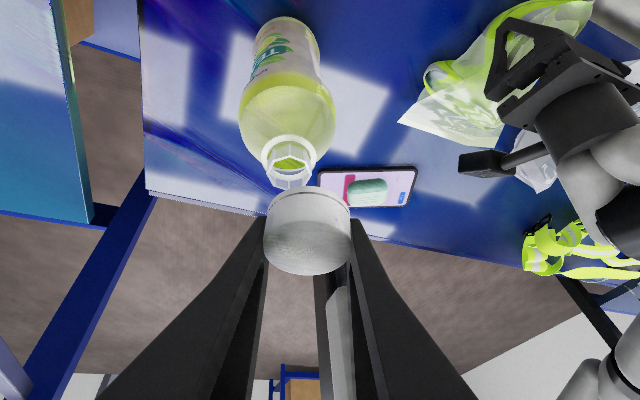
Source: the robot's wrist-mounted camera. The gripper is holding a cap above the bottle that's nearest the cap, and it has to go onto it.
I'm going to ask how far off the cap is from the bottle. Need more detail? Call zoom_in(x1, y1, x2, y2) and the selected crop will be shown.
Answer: zoom_in(160, 60, 390, 290)
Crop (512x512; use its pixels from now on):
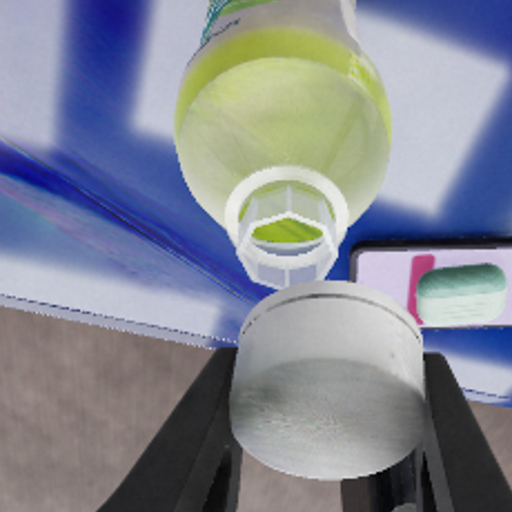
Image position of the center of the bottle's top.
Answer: (287, 253)
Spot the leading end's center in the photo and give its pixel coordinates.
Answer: (331, 350)
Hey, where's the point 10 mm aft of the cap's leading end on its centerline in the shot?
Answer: (329, 396)
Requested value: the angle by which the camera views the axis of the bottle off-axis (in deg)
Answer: 37.7
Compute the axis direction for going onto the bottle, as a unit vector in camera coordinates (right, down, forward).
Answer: [-0.08, -0.68, 0.73]
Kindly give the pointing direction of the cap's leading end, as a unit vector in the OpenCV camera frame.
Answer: [0.00, -0.68, 0.73]
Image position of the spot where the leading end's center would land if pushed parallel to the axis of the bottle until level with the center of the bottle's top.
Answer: (320, 186)
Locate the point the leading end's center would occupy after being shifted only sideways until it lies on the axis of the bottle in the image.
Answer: (286, 421)
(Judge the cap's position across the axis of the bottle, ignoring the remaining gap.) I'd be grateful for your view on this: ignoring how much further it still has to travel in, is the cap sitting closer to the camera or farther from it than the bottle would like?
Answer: closer
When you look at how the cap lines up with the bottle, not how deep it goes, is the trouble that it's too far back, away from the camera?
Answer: No
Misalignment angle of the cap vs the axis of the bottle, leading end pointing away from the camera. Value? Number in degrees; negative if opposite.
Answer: -0.3
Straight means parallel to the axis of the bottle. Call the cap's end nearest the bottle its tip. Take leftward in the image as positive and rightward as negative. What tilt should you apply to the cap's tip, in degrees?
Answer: 4.5°
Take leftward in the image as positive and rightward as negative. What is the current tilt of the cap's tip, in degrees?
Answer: -4.5°
